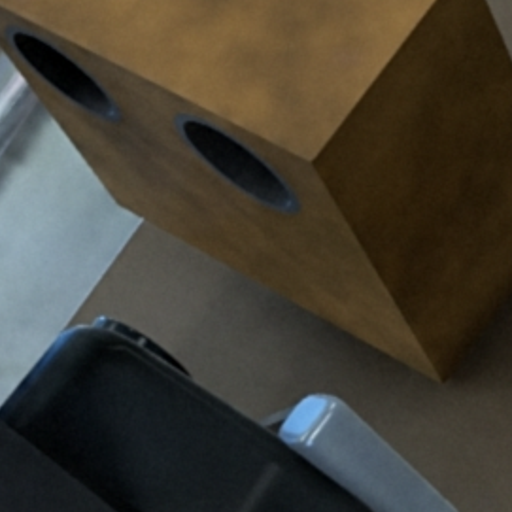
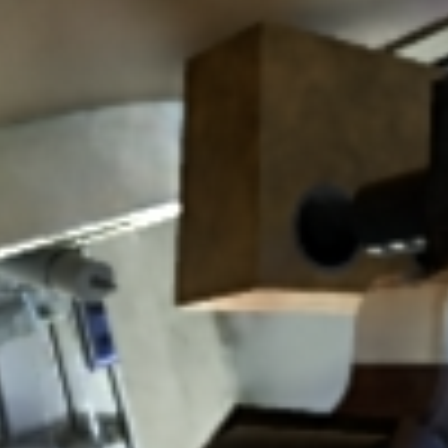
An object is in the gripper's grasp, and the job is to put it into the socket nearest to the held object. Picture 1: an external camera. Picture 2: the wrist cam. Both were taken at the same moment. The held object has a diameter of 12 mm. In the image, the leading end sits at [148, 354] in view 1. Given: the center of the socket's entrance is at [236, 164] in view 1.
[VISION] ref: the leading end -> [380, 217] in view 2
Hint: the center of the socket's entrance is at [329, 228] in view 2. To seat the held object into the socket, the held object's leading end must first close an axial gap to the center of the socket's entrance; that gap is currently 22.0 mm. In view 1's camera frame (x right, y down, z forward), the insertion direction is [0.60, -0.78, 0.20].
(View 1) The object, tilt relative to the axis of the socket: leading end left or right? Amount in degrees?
1.1 deg left
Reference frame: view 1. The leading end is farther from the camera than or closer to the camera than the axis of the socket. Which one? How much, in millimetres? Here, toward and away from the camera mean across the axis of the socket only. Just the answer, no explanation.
6.2 mm closer
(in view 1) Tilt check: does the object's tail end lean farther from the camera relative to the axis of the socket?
No
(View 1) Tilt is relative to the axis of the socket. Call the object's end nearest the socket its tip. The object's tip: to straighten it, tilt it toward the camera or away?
Toward, by 3.8°.
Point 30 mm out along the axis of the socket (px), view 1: [55, 398]
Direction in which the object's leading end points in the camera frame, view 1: [0.57, -0.78, 0.27]
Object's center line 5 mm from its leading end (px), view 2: [400, 212]
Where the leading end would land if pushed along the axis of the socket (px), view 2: [295, 239]
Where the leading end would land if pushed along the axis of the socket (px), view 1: [282, 178]
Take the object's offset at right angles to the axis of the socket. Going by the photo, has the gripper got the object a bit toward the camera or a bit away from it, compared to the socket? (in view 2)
A bit toward the camera, 7.6 mm.
